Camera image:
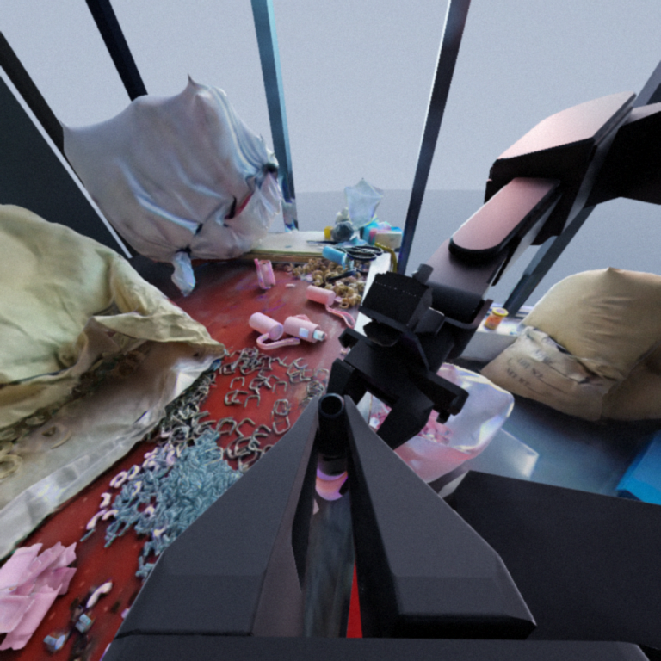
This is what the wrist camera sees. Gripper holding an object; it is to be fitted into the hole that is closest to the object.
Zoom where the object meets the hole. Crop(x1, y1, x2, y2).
crop(290, 380, 420, 510)
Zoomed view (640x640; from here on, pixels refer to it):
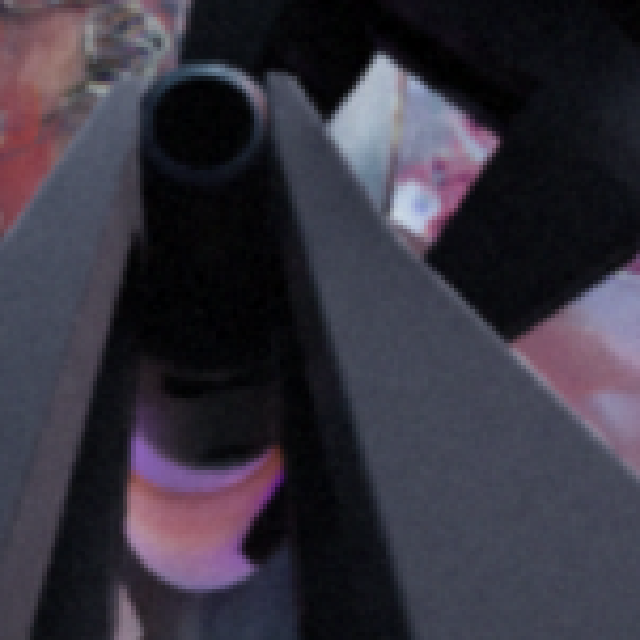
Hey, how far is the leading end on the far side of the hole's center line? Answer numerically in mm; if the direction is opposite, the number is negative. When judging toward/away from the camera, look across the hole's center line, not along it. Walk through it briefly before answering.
Leading end at [210, 350], hole at [193, 366]
Gap along the axis ≈ 8.4 mm
Pushed straight in, it lands at [211, 371]
Its miss has a component of 6.6 px nearer to the camera
Scale that way ≈ 8.24 px/mm
Offset = 6.6 / 8.24 = 0.8 mm
Answer: -0.8
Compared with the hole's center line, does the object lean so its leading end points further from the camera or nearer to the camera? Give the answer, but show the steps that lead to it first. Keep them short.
If it were straight, the object would be seen about 17° from end-on
It's seen about 22° from end-on
Its upper end leans 22 - 17 = 5° further from the camera, so its leading end points nearer to the camera
Answer: nearer
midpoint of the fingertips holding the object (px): [205, 119]
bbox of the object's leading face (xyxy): [107, 246, 313, 474]
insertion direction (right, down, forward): [0.03, 0.76, 0.65]
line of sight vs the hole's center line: 17 degrees
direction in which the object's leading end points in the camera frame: [0.02, 0.81, 0.59]
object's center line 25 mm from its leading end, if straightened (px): [206, 274]
